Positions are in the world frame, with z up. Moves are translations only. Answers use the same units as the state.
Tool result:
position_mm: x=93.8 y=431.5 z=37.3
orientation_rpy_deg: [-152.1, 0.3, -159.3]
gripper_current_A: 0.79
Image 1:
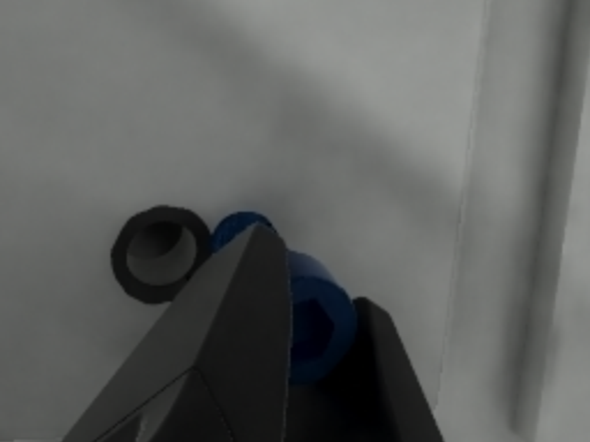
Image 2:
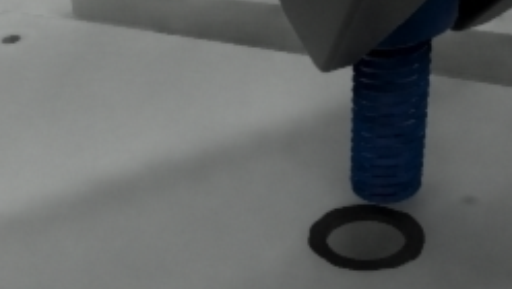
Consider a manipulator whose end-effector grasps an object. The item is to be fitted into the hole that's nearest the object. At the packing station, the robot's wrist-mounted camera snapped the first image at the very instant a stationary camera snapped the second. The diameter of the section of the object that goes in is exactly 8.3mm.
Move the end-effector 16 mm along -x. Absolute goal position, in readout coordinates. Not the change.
x=77.8 y=431.5 z=37.3
